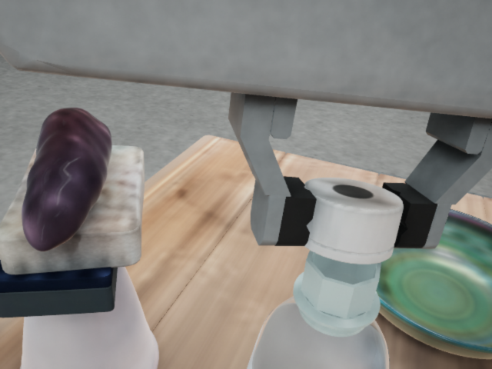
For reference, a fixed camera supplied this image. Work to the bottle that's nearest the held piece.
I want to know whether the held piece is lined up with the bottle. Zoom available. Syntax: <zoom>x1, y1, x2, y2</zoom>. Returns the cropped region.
<zoom>250, 160, 410, 320</zoom>
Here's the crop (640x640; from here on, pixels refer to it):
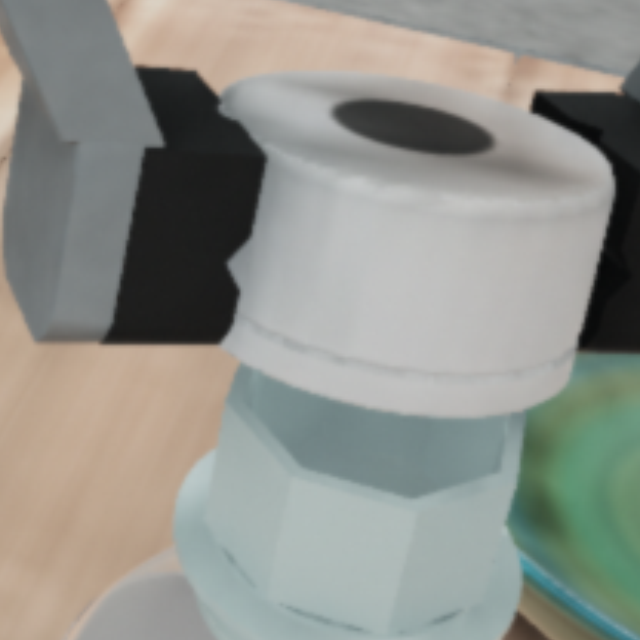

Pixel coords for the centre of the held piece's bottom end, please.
(371, 326)

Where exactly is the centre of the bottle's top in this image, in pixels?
(377, 404)

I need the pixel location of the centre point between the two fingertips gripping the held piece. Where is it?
(363, 329)

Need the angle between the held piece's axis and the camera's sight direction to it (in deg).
67.2 degrees

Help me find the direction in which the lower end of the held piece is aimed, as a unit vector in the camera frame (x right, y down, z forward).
[-0.12, 0.95, 0.30]

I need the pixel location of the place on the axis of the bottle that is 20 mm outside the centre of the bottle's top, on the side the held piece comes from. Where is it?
(422, 209)

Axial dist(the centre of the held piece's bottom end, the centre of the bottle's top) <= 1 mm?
no

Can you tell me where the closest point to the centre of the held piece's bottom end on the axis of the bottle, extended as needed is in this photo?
(398, 314)

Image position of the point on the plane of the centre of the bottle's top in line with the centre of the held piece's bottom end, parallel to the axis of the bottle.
(351, 416)

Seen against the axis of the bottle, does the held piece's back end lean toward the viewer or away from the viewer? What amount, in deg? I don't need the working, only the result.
away, 12.0 degrees

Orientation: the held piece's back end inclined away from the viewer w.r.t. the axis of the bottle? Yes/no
yes

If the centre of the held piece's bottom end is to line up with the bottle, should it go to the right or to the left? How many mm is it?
right, 1.9 mm

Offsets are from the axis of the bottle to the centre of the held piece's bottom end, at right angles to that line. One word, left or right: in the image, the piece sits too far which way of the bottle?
left

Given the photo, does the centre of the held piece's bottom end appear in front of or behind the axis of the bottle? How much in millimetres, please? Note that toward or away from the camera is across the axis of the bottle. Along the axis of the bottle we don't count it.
in front, 2.6 mm

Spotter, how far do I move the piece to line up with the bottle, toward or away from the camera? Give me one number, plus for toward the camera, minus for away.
-2.6 mm
